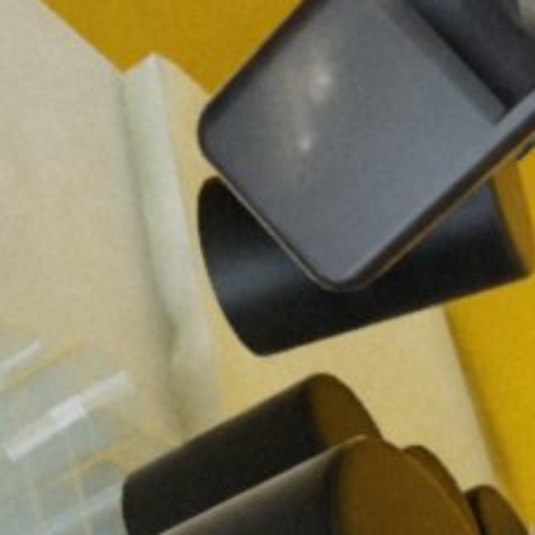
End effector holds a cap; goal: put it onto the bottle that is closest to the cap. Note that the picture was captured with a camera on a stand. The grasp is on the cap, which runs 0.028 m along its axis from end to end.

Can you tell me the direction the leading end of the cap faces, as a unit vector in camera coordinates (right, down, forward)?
[-0.85, 0.24, 0.47]

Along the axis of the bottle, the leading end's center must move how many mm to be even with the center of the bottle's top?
20.3 mm

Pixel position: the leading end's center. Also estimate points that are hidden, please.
[240, 266]

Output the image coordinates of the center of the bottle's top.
[106, 391]

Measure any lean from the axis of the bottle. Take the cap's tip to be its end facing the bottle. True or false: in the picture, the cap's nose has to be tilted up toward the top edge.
False

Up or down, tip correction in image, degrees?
Down 12°

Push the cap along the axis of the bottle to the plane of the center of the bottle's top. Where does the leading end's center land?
[91, 356]

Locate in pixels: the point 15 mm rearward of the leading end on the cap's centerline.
[379, 220]
